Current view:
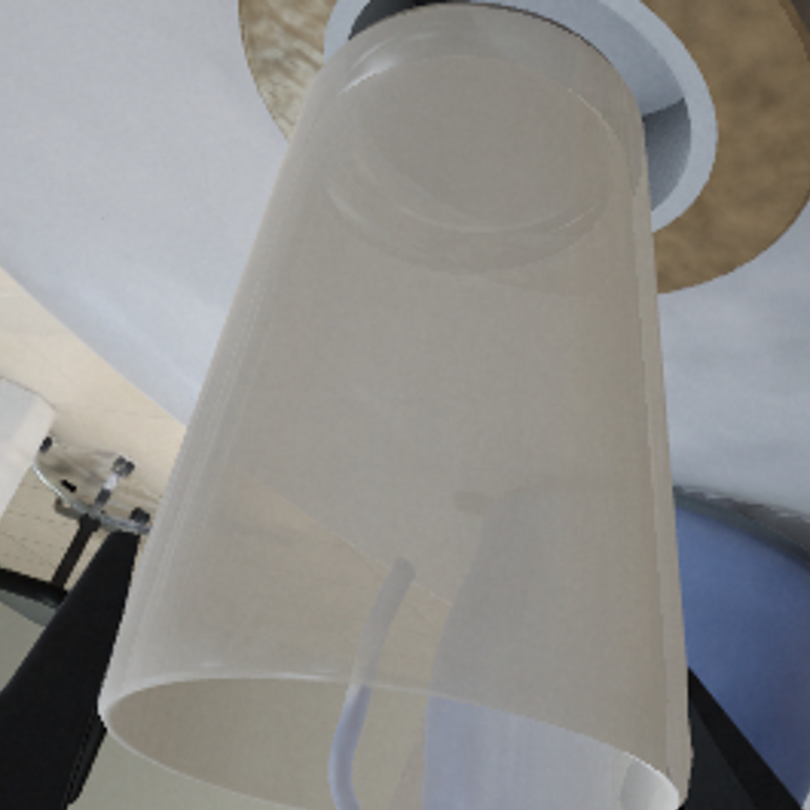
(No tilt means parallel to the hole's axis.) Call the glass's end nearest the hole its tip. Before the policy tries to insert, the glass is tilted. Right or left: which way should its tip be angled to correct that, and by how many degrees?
Right, 12 degrees
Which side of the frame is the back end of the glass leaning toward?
Right
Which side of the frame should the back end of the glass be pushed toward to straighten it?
Left
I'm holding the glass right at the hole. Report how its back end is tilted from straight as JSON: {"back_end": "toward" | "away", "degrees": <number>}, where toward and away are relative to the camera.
{"back_end": "toward", "degrees": 8}
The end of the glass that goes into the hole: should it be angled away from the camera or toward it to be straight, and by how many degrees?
Toward the camera, 8°
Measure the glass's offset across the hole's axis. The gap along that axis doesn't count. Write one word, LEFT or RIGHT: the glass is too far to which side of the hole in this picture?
LEFT
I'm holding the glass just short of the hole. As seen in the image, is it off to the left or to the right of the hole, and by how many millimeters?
To the left, 5 mm
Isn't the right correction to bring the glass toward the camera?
No
